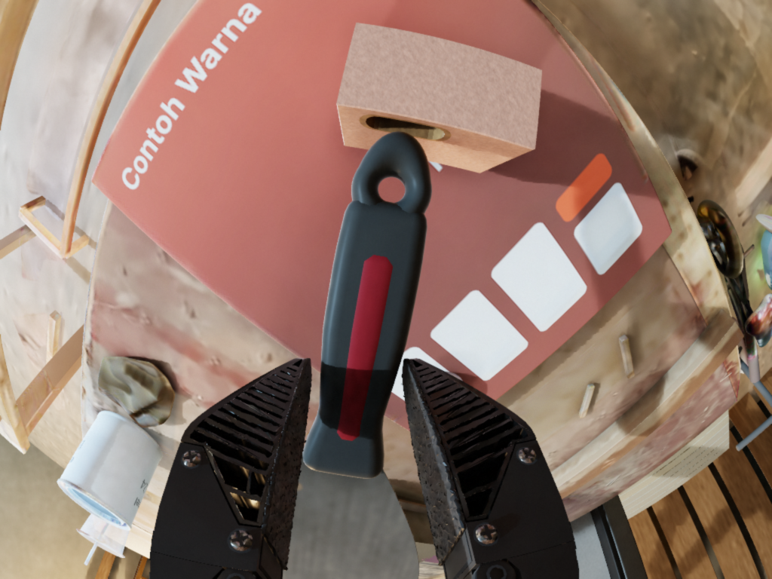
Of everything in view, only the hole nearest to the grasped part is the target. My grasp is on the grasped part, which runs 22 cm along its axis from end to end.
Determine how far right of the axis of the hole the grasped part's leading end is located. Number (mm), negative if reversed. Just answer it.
-0.6
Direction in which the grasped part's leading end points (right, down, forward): [0.18, -0.98, -0.11]

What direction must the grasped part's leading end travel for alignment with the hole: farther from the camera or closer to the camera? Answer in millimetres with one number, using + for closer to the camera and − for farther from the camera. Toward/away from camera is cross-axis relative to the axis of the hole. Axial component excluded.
-1.8

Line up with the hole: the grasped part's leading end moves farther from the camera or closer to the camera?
Farther

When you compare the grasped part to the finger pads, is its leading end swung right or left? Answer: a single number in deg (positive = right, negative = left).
8
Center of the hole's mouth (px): [405, 128]
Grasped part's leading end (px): [402, 132]
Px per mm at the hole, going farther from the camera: 0.8
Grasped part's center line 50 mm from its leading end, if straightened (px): [377, 275]
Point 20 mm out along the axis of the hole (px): [395, 182]

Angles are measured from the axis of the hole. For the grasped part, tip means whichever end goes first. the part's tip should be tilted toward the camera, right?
yes

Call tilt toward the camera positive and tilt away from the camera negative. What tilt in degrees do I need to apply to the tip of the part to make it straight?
+2°
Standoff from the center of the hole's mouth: 2.3 mm

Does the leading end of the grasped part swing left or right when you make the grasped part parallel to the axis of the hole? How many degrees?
0°
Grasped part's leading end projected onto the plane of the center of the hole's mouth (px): [403, 126]
